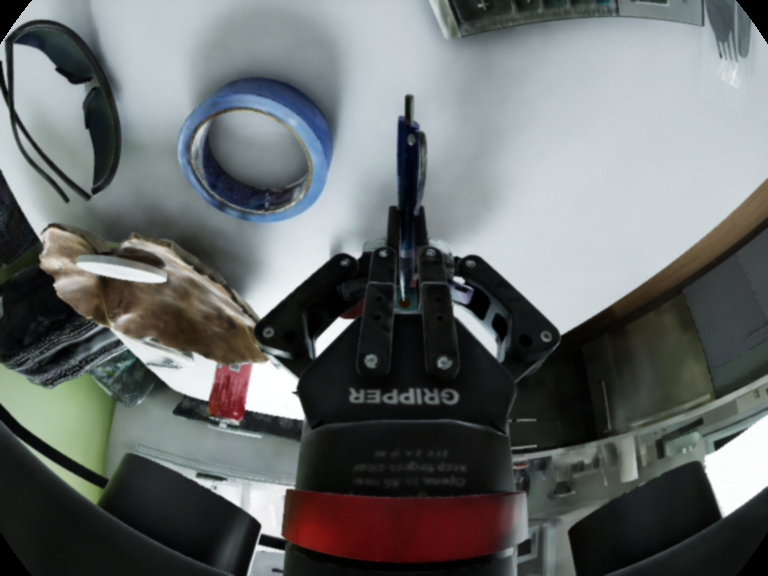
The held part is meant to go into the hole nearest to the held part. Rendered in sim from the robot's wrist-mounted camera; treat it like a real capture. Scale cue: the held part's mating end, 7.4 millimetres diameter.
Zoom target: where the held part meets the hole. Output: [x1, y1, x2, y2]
[370, 240, 470, 340]
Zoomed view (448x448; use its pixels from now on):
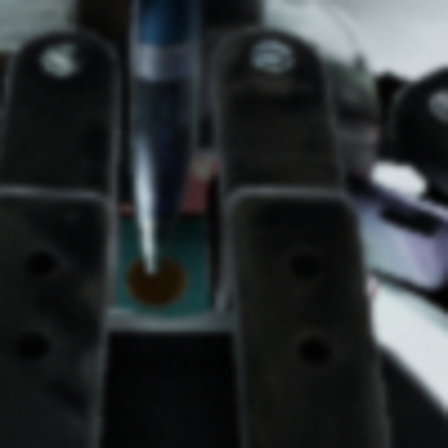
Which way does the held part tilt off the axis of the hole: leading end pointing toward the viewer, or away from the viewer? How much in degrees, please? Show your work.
If it were straight, the held part would be seen about 31° from end-on
It's seen about 40° from end-on
Its back end leans 40 - 31 = 9° away from the viewer, so its leading end points toward the viewer
Answer: Toward, 9°
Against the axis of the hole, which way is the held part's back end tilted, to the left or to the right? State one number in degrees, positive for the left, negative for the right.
1
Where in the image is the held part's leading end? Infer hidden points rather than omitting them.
[153, 266]
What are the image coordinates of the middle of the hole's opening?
[155, 280]
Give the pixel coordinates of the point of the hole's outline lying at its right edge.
[184, 281]
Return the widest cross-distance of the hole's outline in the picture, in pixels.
58 px
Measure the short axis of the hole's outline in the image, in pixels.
49 px
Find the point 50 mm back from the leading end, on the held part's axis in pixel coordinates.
[162, 27]
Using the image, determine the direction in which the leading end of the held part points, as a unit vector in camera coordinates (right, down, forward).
[0.02, 0.67, 0.74]
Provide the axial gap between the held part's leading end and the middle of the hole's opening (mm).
4.7 mm
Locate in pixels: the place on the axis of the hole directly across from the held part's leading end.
[156, 265]
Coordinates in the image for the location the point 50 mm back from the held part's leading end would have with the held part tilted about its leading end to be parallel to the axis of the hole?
[164, 70]
